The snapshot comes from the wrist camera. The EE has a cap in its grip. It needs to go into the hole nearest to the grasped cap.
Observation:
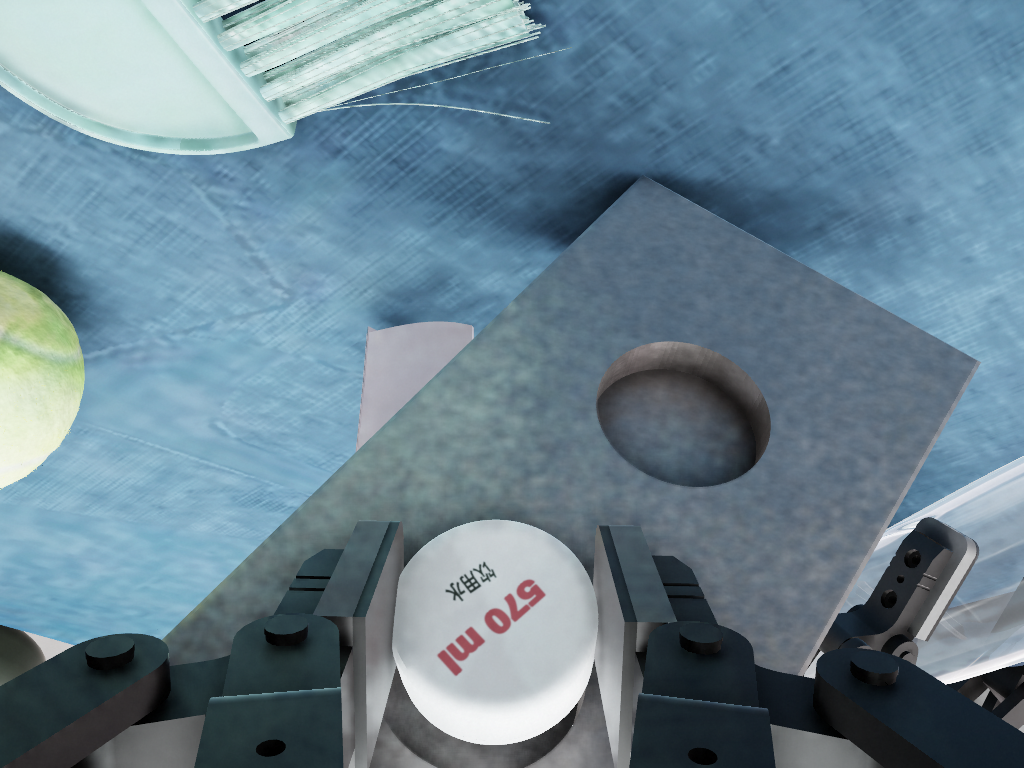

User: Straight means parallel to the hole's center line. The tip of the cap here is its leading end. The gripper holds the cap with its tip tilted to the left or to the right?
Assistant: The tip is tilted to the right.
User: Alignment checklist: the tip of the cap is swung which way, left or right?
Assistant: right
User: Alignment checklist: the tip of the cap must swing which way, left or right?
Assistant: left
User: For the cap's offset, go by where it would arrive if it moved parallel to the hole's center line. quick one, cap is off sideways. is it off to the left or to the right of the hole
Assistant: to the right
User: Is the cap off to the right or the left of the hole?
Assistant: It's off to the right.
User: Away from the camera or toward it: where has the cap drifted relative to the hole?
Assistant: Away from it
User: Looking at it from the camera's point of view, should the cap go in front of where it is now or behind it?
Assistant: front
